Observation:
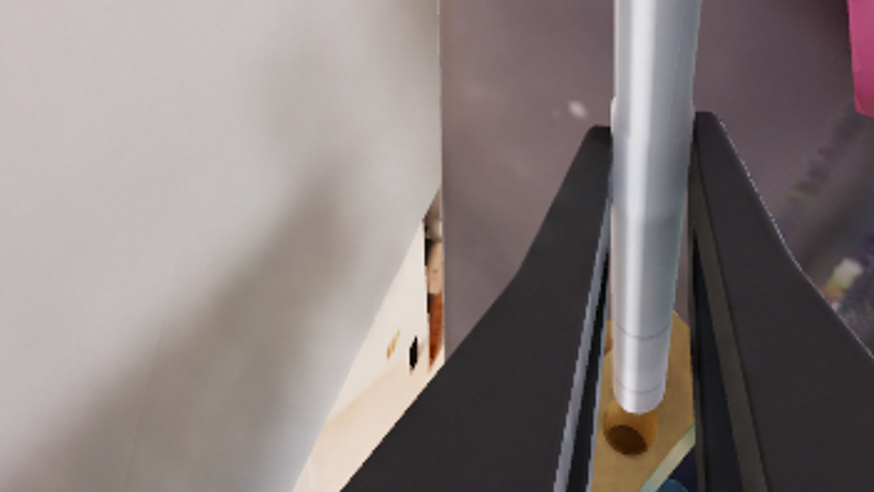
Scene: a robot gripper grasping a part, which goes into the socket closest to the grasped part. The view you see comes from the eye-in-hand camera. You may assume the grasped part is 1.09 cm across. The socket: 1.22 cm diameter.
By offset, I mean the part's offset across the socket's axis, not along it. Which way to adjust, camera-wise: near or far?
Near.
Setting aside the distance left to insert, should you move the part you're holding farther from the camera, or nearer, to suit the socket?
Nearer
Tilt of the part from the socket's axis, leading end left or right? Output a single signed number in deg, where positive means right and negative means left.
4
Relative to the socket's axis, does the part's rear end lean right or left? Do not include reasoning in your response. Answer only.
Left
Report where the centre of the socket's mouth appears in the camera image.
(630, 424)
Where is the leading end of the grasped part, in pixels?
(638, 386)
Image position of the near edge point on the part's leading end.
(631, 413)
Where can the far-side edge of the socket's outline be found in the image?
(638, 395)
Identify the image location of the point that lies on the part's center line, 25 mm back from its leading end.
(641, 341)
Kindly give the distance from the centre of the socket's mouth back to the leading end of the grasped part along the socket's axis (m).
0.0156
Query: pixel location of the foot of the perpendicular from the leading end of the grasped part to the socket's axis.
(636, 401)
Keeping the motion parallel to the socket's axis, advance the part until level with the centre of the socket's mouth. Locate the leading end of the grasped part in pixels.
(632, 409)
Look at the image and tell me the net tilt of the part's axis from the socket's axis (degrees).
4
